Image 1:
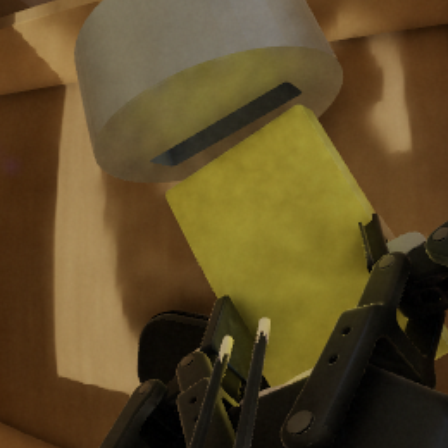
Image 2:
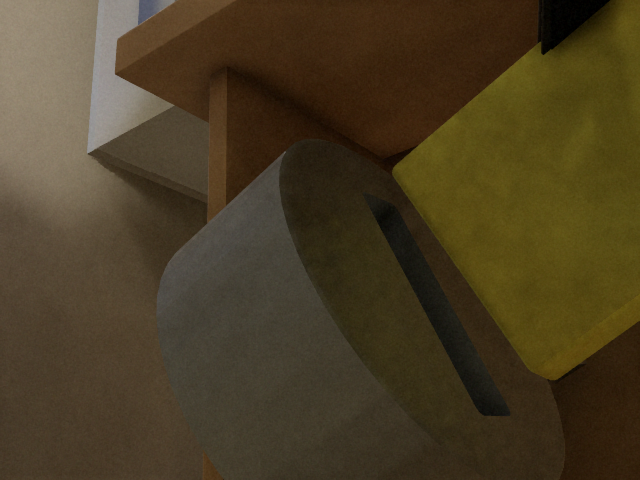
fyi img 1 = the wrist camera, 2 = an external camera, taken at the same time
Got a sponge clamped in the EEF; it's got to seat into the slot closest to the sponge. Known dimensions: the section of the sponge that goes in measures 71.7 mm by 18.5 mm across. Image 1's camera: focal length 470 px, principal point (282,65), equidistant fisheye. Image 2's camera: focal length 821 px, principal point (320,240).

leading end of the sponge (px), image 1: (235,151)
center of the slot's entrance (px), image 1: (223,128)
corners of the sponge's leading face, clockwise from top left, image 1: (162,192), (297,101), (310,107), (183,191)
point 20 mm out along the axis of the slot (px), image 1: (240,169)
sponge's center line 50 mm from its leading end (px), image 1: (294,255)
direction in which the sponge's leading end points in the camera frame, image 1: [-0.50, -0.79, 0.35]
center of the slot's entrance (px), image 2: (432,298)
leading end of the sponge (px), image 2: (464,271)
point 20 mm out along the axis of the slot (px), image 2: (490,255)
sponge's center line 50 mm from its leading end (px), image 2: (620,148)
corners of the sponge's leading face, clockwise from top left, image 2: (386,169), (413,190), (552,385), (530,374)
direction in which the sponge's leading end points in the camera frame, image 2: [-0.74, 0.63, 0.25]
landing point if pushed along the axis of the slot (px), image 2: (432,296)
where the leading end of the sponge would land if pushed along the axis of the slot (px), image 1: (225,127)

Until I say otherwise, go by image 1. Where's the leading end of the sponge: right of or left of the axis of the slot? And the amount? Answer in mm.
right, 0.9 mm

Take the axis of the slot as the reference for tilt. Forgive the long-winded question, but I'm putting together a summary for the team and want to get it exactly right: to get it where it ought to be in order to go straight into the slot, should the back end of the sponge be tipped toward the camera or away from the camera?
Toward

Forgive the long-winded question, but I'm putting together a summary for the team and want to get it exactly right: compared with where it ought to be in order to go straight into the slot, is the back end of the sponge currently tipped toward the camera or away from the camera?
Away

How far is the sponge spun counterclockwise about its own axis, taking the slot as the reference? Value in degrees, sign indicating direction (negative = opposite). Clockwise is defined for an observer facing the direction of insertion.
-1

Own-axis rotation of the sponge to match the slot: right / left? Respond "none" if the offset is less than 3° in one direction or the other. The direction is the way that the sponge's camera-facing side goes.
none

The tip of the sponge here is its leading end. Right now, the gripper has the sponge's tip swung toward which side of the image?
Left

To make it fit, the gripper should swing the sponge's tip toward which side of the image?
Right
